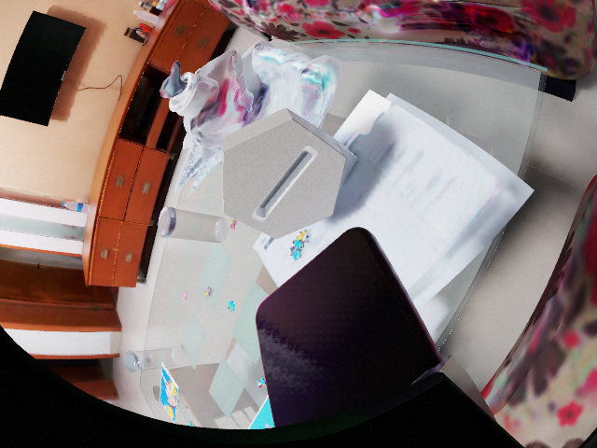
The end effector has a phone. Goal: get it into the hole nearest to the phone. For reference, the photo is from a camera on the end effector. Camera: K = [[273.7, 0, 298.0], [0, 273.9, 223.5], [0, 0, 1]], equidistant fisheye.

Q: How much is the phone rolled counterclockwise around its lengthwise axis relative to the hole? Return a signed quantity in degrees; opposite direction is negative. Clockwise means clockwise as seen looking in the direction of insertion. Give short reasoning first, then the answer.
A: Across its leading end, its midline runs from (263, 303) to (355, 227)
Matched to the hole, that would run from (267, 305) to (351, 224)
So it's rolled about 5° clockwise
=> -5
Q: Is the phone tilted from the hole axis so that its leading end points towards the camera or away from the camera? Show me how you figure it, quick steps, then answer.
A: Leading end at (305, 270)
50 mm back along its center line: (332, 357)
If it were straight, that would be at (328, 356)
The difference has a component of 3.0 px away from the camera
At about 0.89 px/mm, that's 3.0 / 0.89 = 3.4 mm
Its rear end leans asin(3.4 / 50) = 4° that way, so its leading end points towards the camera
=> towards
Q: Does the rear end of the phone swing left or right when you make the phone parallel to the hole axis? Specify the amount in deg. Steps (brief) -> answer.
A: Leading end at (305, 270)
50 mm back along its center line: (332, 357)
If it were straight, that would be at (328, 356)
The difference has a component of 3.6 px right
At about 2.4 px/mm, that's 3.6 / 2.4 = 1.5 mm
Its rear end leans asin(1.5 / 50) = 2° that way, so its leading end points left
=> left, 2°
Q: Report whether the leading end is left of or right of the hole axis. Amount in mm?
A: left, 0.4 mm
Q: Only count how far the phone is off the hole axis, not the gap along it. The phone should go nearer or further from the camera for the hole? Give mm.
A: Further, 30.1 mm.
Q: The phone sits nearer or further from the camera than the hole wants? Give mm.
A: Nearer, 30.1 mm.
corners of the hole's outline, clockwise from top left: (304, 148), (315, 156), (264, 218), (253, 213)
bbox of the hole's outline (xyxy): [253, 148, 315, 218]
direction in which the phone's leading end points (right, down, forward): [-0.22, -0.64, 0.73]
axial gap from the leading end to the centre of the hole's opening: 141.1 mm
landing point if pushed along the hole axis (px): (275, 159)
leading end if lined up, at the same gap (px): (314, 301)
